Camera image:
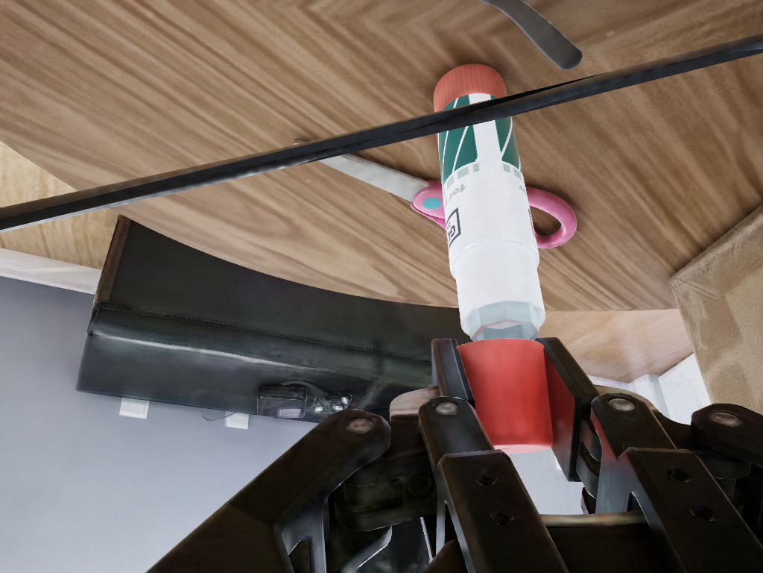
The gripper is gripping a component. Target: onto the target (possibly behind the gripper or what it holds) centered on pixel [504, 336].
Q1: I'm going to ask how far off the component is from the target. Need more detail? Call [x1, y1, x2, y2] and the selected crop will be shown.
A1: [400, 280, 600, 480]
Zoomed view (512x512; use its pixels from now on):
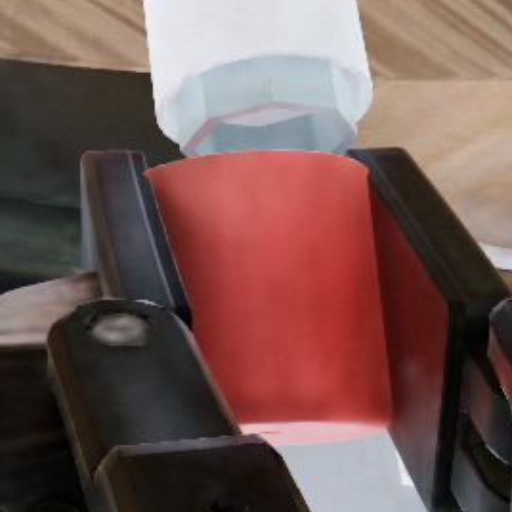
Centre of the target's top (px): (268,144)
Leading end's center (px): (245,183)
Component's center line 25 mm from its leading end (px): (267,419)
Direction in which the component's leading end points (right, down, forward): [-0.02, -0.93, 0.36]
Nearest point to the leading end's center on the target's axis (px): (272,169)
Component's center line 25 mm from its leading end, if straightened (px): (276,408)
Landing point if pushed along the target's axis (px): (242,158)

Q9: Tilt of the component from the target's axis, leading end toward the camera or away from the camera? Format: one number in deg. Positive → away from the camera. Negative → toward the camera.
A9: -11

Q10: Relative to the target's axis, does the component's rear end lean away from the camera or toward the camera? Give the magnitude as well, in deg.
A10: Away, 11 degrees

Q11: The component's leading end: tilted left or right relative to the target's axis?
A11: Right

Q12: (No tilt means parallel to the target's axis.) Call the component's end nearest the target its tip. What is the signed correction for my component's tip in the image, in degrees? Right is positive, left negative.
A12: -2°

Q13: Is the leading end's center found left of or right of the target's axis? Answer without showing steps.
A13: Left

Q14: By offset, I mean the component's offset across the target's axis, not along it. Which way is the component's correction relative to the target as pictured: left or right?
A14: Right

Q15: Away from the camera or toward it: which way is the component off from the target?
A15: away

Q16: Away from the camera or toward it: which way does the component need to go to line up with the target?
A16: toward
